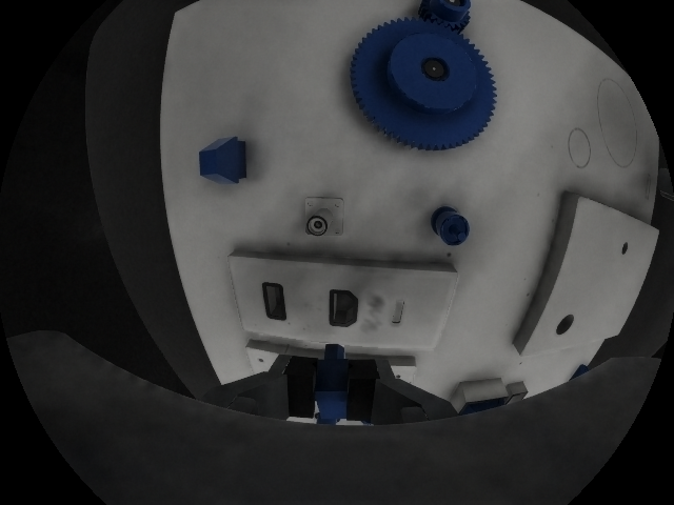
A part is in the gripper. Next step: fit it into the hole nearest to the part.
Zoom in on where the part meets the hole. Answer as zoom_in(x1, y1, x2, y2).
zoom_in(260, 280, 430, 450)
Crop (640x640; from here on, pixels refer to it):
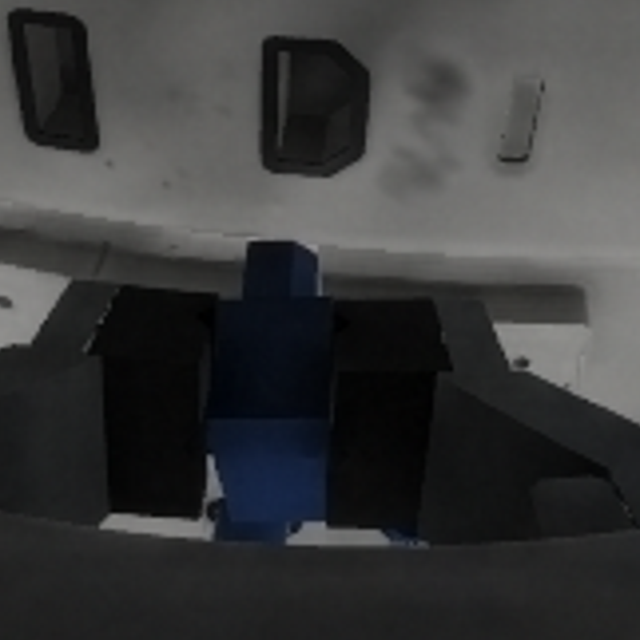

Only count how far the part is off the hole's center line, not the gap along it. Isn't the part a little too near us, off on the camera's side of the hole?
No

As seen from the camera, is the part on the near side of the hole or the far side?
far

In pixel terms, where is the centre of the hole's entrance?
[313, 111]

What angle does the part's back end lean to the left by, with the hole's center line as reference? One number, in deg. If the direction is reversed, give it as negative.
-5

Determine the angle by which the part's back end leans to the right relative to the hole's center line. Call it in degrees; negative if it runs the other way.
5

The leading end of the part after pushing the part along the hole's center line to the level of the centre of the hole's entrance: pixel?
[309, 176]

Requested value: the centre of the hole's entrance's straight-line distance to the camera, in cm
12.0 cm

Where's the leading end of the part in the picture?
[288, 291]

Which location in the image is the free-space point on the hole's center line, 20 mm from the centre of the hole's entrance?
[295, 211]

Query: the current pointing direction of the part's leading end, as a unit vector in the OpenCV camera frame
[0.04, -0.36, 0.93]

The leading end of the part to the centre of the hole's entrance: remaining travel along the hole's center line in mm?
22.3 mm

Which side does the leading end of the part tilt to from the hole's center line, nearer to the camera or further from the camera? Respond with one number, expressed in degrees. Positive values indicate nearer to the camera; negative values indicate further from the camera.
-2
